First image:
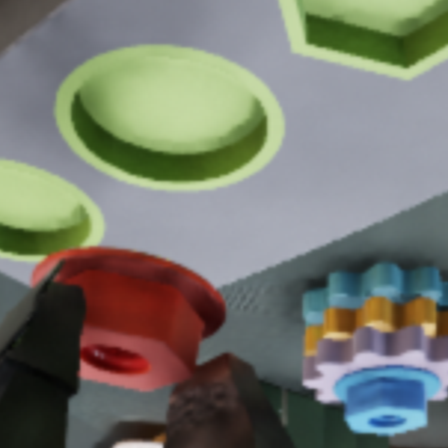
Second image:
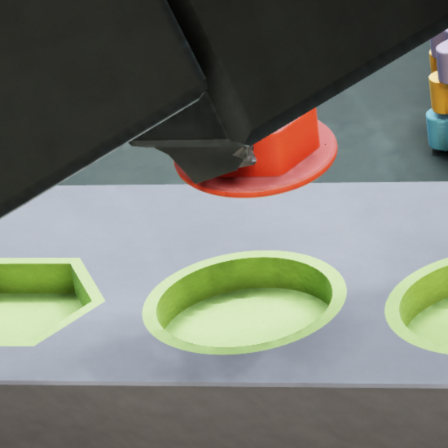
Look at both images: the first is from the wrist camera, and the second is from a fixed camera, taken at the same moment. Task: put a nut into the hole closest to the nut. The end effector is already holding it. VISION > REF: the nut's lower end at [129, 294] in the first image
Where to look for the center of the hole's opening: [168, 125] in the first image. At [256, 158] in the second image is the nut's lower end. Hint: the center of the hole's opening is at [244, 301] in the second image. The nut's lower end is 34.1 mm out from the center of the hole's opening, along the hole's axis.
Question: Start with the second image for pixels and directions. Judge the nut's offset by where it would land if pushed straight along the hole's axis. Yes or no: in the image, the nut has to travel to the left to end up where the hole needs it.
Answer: Yes
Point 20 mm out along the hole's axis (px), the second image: [232, 220]
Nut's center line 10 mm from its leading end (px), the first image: [117, 345]

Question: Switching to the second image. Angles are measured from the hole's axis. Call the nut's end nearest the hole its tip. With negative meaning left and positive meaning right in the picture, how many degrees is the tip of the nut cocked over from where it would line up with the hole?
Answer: -2°

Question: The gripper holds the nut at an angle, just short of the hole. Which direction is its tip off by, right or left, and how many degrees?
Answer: Left, 2 degrees
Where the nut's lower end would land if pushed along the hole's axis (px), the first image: [151, 143]

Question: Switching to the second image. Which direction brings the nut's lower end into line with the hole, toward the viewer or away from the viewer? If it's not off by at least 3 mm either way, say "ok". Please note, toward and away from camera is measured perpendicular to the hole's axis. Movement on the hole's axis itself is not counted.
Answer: ok
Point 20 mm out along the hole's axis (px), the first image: [157, 212]
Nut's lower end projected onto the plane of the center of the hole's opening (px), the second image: [275, 297]

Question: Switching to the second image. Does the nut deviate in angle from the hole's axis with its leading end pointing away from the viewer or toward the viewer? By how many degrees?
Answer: Away, 3°

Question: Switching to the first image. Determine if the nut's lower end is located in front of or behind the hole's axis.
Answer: Behind

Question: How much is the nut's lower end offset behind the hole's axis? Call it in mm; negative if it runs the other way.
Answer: +6.3
